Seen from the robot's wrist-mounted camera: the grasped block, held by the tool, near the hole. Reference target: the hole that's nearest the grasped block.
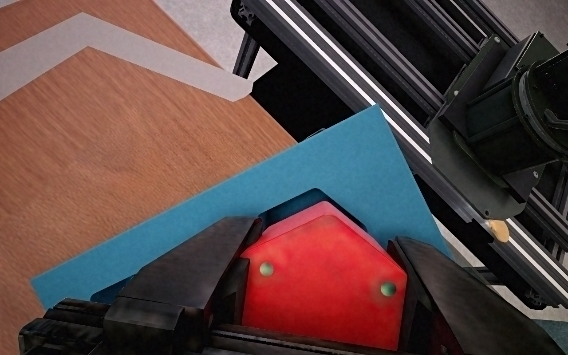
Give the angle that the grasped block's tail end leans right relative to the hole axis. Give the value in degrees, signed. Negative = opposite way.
0
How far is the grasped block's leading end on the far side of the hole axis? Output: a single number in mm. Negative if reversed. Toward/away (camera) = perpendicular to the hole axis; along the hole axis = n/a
2
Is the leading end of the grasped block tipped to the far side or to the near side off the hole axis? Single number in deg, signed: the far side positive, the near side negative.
6
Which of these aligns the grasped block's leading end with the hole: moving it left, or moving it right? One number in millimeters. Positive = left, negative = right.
3
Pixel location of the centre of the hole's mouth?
(310, 251)
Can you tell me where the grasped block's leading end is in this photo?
(318, 264)
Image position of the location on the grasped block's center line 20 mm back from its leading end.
(319, 284)
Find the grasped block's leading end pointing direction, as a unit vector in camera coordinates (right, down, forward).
[0.11, 0.00, 0.99]
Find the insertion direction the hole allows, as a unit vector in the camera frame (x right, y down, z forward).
[0.11, -0.09, 0.99]
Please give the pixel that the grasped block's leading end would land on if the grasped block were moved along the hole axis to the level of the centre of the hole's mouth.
(318, 258)
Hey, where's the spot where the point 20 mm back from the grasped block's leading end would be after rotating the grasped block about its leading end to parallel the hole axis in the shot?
(319, 291)
